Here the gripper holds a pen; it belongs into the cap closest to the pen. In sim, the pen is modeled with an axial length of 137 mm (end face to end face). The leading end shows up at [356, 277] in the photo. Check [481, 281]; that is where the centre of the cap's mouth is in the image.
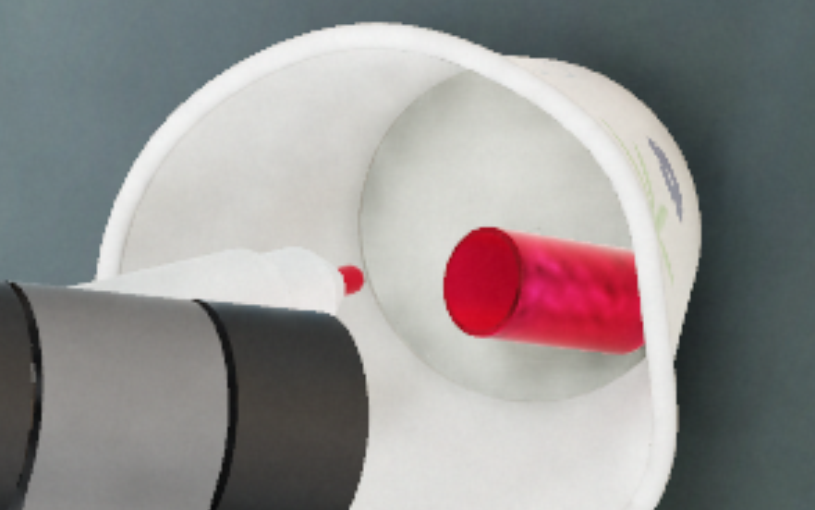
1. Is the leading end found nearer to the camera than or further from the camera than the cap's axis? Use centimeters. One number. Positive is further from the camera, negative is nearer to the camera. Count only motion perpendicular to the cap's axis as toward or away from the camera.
0.1

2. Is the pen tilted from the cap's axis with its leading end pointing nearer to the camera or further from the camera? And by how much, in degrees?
Further, 14°
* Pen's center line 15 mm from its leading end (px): [289, 295]
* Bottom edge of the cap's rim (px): [474, 330]
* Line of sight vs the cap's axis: 44°
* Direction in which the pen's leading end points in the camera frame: [0.51, -0.15, 0.85]
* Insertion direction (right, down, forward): [0.68, 0.10, 0.72]
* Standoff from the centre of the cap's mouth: 2.3 cm
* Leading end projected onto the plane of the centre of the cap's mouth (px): [477, 294]
